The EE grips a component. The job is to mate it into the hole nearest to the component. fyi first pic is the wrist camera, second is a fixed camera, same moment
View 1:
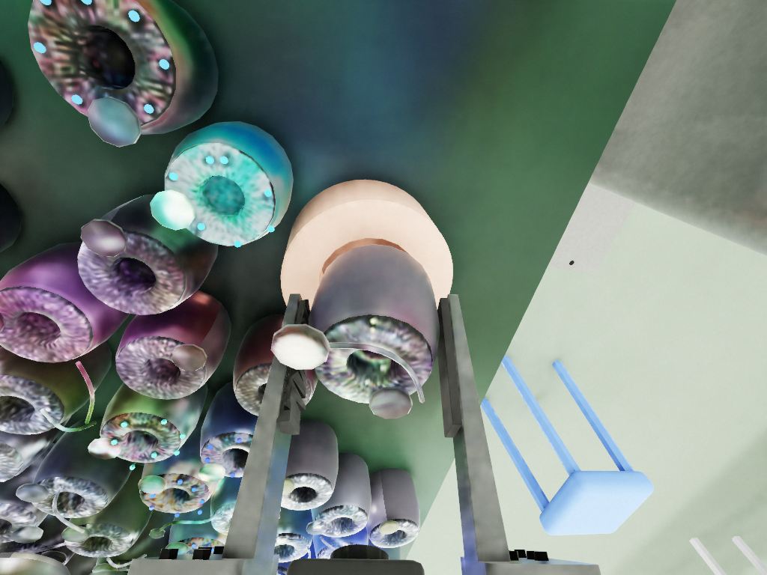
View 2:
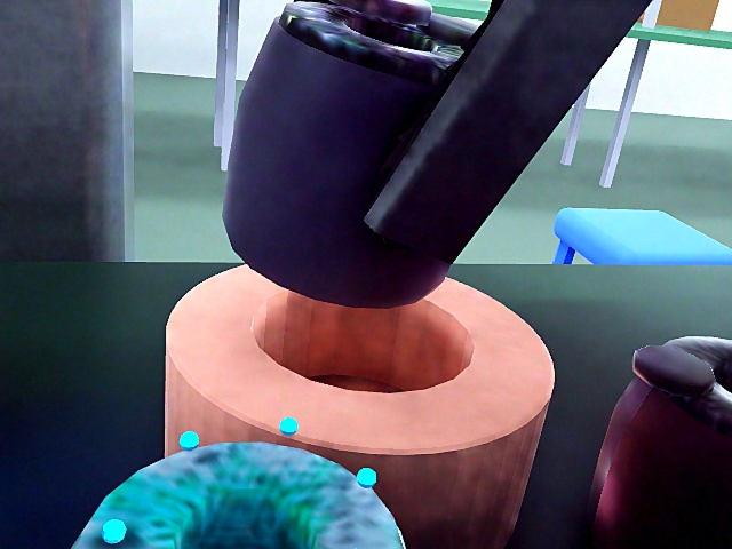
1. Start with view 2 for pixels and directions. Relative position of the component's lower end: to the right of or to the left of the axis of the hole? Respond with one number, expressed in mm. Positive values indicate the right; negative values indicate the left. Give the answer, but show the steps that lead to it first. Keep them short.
Leading end at (335, 247), hole at (363, 329)
Gap along the axis ≈ 21.4 mm
Pushed straight in, it lands at (325, 332)
Its miss has a component of 37.6 px to the left
Scale that way ≈ 4.25 px/mm
Offset = 37.6 / 4.25 = 8.8 mm
So: -8.8
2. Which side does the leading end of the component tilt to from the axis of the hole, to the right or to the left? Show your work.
Leading end at (335, 247)
50 mm back along its center line: (397, 17)
If it were straight, that would be at (362, 7)
The difference has a component of 35.7 px to the right
At about 5.27 px/mm, that's 35.7 / 5.27 = 6.8 mm
Its rear end leans asin(6.8 / 50) = 8° that way, so its leading end points to the left
So: Left
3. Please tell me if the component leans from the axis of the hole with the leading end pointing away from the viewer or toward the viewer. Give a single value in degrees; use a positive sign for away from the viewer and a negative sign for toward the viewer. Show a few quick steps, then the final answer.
If it were straight, the component would be seen about 68° from end-on
It's seen about 64° from end-on
Its rear end leans 68 - 64 = 4° toward the viewer, so its leading end points away from the viewer
So: +4
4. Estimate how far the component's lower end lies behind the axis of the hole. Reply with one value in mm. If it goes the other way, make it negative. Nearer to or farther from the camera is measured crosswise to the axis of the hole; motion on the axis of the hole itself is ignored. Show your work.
View 2: leading end at (335, 247), hole at (363, 329)
View 1: leading end at (376, 289), hole at (369, 284)
Let g be the gap along the axis, d the offset away from view 2's camera, and s the offset to the right in view 2
s ≈ -8.8 mm
In view 2 it looks 17.0 mm out along the axis: 0.88 g + 0.47 d + 0.01 s = 17.0
In view 1 it looks 2.5 mm across the axis (right is positive): 0.79 d - 0.61 s = 2.5
Solving: g = 21.4 mm, d = -3.6 mm
So: -3.6
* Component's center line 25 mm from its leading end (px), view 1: (374, 325)
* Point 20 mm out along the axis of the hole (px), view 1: (373, 305)
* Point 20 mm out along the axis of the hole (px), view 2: (374, 252)
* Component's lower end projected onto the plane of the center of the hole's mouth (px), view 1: (371, 268)
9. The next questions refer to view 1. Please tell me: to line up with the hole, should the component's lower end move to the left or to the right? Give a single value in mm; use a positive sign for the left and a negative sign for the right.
+2.7
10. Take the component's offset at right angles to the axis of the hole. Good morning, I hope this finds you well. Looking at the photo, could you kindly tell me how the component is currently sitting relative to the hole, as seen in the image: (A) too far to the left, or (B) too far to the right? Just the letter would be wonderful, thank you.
B
